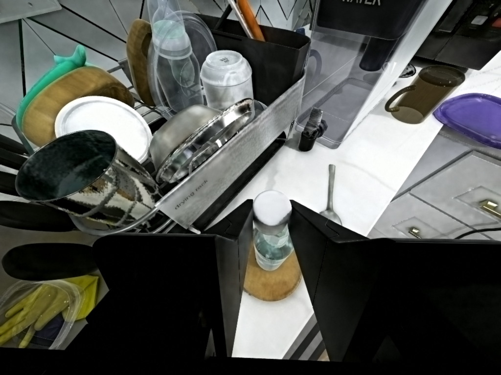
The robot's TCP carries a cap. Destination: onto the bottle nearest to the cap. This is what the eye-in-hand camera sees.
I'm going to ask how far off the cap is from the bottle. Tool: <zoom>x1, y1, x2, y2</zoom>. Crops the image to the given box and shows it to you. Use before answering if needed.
<zoom>220, 150, 320, 250</zoom>
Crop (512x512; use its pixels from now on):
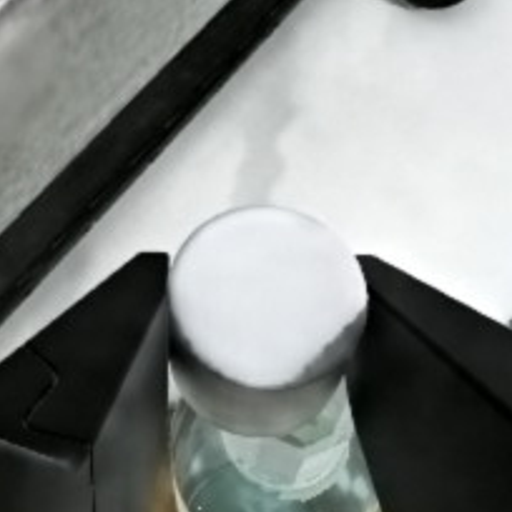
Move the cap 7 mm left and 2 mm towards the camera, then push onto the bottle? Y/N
No. That move goes the wrong way. Shift the cap 7 mm right and 2 mm towards the camera. Then push it straight on.
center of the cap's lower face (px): [254, 351]
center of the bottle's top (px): [297, 391]
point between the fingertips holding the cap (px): [239, 291]
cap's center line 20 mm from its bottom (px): [266, 292]
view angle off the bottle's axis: 18°
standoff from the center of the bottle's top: 4 mm
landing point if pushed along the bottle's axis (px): [253, 362]
